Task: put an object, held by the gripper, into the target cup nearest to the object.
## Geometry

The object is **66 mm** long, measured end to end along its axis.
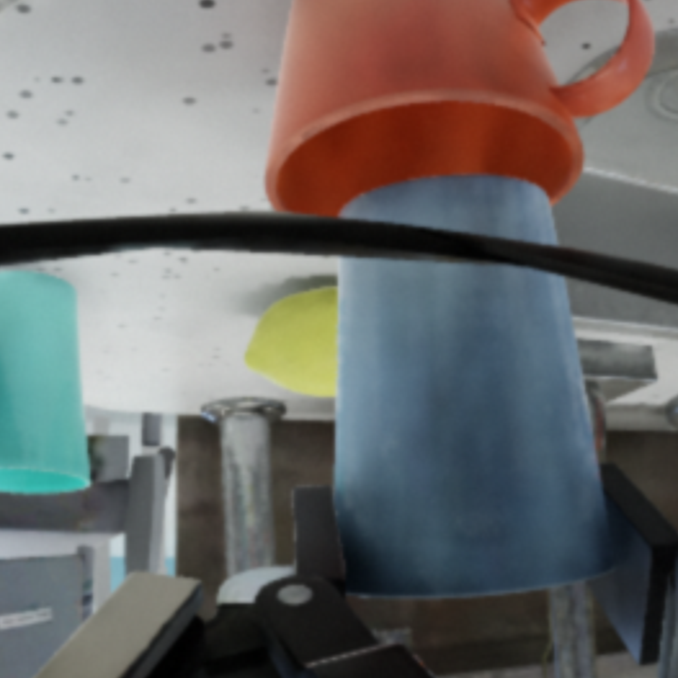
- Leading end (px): [443, 205]
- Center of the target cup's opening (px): [425, 183]
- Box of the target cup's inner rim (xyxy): [277, 103, 572, 244]
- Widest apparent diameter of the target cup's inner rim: 297 px
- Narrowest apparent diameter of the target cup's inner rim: 138 px
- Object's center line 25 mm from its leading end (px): [456, 343]
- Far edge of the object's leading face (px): [445, 232]
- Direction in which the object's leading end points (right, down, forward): [-0.06, -0.99, 0.14]
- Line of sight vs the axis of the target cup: 63 degrees
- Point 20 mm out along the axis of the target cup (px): [437, 285]
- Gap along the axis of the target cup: 5 mm
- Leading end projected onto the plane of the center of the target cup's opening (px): [440, 181]

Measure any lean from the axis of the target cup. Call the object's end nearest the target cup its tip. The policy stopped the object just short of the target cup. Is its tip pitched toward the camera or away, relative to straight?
Its tip is pitched toward the camera.

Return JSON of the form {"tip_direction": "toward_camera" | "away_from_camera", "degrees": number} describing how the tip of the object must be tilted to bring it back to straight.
{"tip_direction": "away_from_camera", "degrees": 10}
